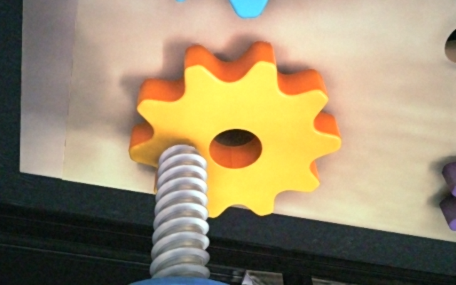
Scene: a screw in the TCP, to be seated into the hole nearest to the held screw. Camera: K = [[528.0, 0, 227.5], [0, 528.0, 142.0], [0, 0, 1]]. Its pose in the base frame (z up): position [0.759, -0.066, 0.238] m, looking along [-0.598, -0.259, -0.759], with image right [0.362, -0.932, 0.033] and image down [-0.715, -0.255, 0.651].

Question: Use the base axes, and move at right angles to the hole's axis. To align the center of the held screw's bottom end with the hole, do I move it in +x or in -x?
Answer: +x

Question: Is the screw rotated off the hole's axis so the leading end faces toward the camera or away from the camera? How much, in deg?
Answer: 0°

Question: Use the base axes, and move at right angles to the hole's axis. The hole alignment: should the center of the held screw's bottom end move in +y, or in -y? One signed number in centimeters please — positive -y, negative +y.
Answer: +1.24

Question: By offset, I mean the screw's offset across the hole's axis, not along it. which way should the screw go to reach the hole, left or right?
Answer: right

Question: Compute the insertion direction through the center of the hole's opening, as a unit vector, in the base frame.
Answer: [0.00, 0.00, -1.00]

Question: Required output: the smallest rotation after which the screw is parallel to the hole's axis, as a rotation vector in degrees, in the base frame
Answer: [-1, 0, 0]

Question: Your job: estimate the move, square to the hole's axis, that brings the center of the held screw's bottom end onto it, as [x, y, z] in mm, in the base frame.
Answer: [6.4, -12.4, 0.0]

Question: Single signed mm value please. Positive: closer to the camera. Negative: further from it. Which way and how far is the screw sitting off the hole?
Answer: -1.8

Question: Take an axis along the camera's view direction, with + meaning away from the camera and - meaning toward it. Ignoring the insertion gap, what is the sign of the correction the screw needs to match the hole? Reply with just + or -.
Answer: -

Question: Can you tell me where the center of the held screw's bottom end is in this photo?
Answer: (180,160)

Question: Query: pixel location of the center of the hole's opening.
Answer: (235,149)

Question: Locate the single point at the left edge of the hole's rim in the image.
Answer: (208,150)

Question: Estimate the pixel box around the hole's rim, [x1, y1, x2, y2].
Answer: [209, 129, 261, 169]

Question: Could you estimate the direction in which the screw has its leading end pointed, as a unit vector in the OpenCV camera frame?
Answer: [-0.05, -0.65, 0.76]

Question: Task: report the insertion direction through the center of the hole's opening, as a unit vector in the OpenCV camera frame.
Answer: [-0.03, -0.65, 0.76]

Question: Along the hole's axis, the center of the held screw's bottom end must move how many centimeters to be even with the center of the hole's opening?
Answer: 0.18 cm

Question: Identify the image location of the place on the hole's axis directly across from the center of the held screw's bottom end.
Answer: (235,154)

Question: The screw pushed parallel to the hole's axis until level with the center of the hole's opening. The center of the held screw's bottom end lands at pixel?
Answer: (180,155)
